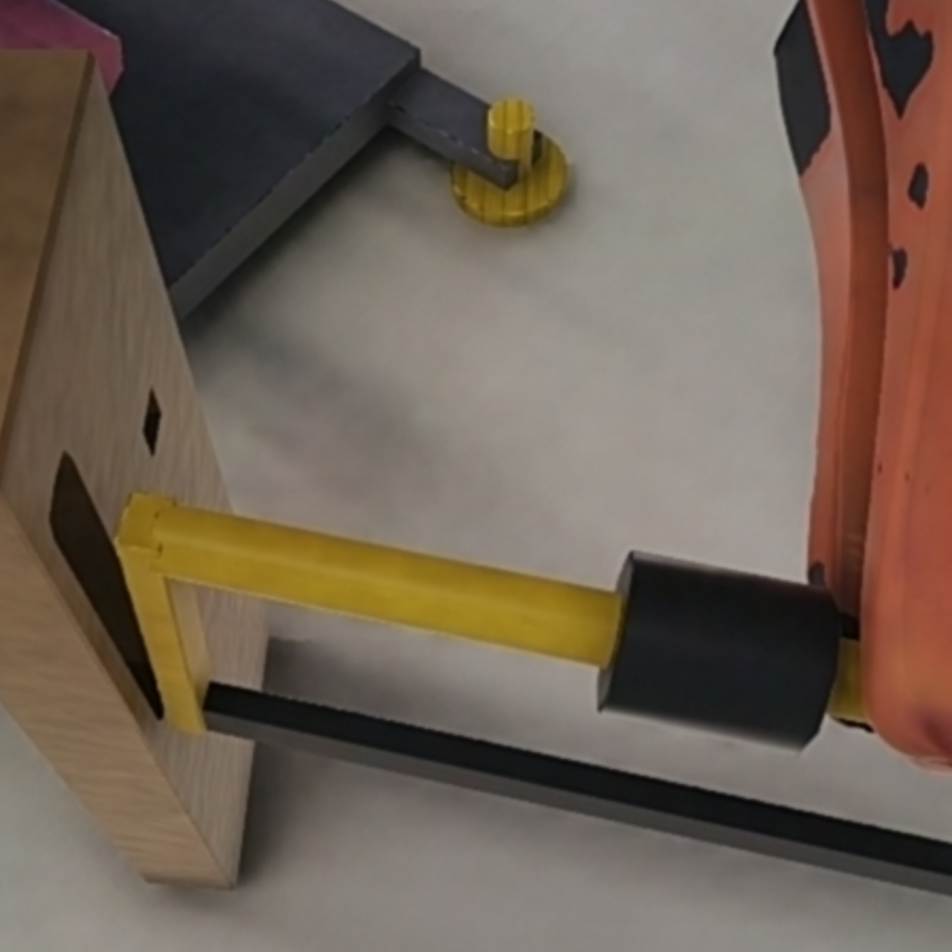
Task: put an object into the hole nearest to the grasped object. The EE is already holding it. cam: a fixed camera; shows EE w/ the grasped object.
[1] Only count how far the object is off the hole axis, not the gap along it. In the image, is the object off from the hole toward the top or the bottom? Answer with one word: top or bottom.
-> bottom
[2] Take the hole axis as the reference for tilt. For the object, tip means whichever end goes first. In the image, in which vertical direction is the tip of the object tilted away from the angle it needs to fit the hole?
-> Up
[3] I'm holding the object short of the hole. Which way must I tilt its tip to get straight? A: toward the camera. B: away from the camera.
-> B
